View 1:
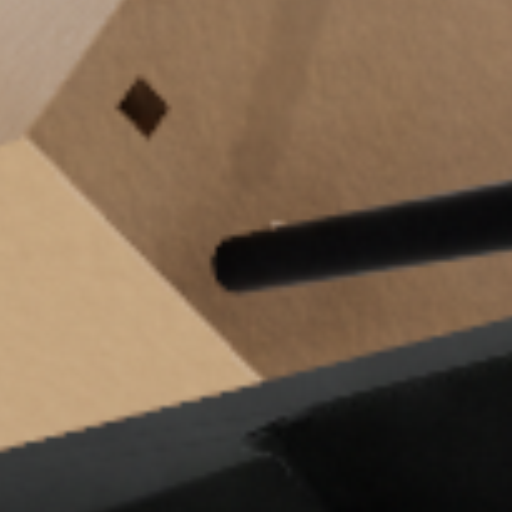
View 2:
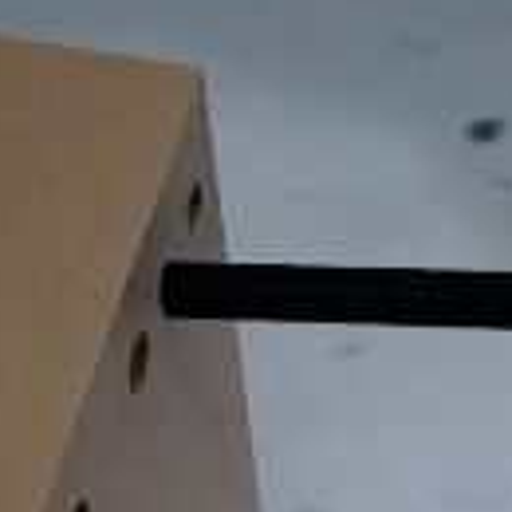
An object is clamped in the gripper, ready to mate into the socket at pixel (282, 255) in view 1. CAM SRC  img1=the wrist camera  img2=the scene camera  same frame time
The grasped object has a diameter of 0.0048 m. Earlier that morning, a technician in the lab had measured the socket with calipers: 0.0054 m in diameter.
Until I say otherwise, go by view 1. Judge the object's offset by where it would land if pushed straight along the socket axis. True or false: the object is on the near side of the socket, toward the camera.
True
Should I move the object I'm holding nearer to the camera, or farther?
I should move it farther.
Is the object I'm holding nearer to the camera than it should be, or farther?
It's nearer than it should be.
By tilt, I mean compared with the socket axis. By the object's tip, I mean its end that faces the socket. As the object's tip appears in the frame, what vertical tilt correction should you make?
Tip tilted down
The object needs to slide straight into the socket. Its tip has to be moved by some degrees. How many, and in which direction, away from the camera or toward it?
8 degrees, toward the camera.
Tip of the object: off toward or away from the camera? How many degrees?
Away, 8°
